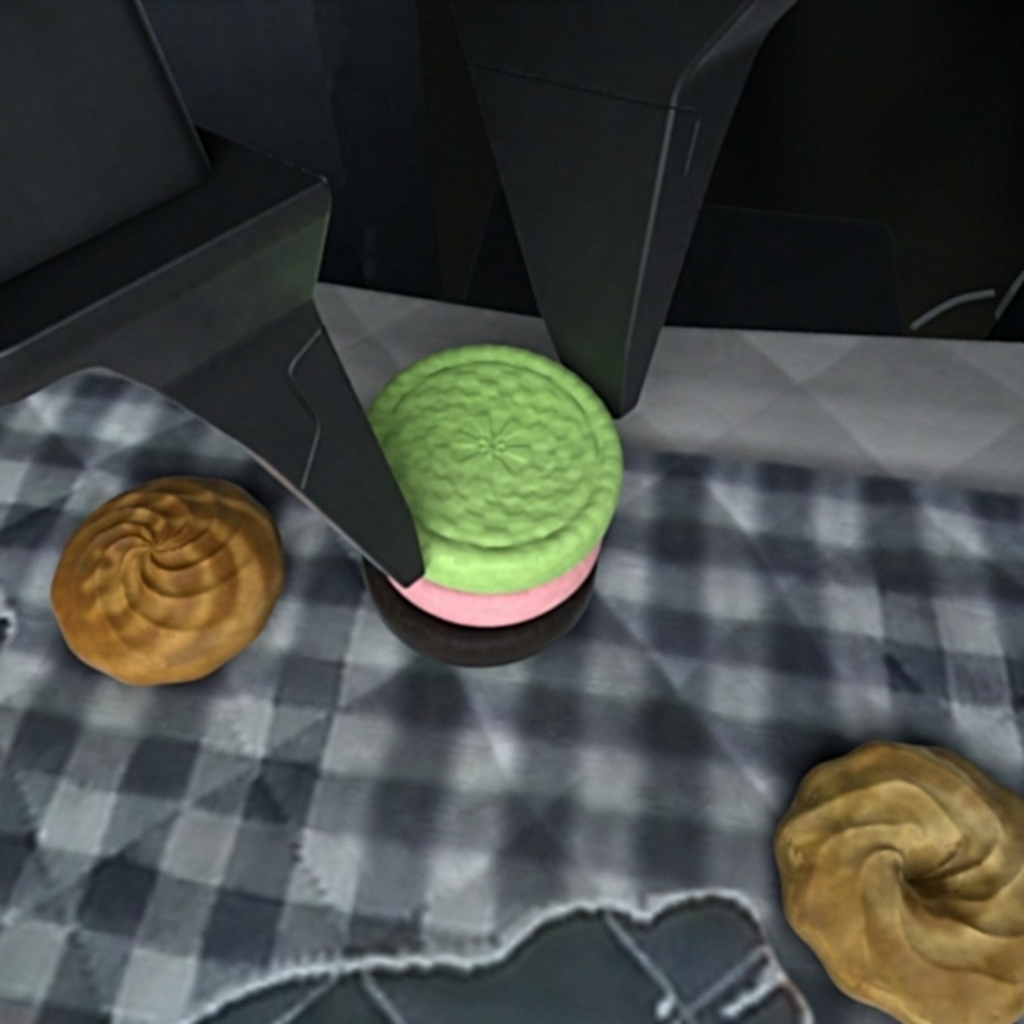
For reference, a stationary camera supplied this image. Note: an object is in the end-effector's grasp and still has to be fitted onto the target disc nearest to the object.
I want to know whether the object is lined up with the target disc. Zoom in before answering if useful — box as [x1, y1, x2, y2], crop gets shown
[260, 250, 710, 700]
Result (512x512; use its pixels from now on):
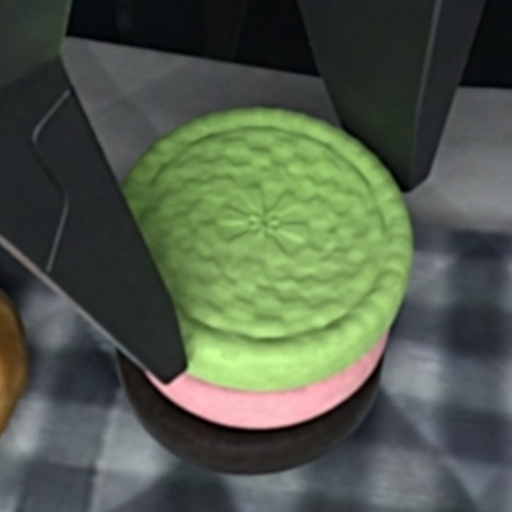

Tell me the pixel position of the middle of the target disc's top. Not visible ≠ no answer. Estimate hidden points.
(258, 277)

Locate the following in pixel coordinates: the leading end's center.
(259, 261)

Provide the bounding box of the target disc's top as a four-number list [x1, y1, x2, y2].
[125, 175, 390, 395]

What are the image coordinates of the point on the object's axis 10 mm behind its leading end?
(263, 223)

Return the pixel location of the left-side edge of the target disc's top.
(125, 283)

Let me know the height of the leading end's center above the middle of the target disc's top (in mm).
3.4

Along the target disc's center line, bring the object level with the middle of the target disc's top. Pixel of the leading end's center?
(259, 274)

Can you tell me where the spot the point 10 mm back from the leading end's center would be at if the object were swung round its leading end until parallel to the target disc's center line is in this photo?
(257, 219)

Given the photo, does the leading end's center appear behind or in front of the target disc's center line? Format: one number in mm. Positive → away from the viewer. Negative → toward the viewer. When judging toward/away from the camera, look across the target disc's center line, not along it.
+0.6

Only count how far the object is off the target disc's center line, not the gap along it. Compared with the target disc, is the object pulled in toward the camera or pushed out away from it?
Pushed out

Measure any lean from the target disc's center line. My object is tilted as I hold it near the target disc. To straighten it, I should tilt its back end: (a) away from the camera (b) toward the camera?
a

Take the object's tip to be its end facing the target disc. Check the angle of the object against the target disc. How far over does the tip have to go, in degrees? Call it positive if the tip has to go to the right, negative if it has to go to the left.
+4.8°

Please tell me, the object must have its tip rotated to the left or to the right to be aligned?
To the right.
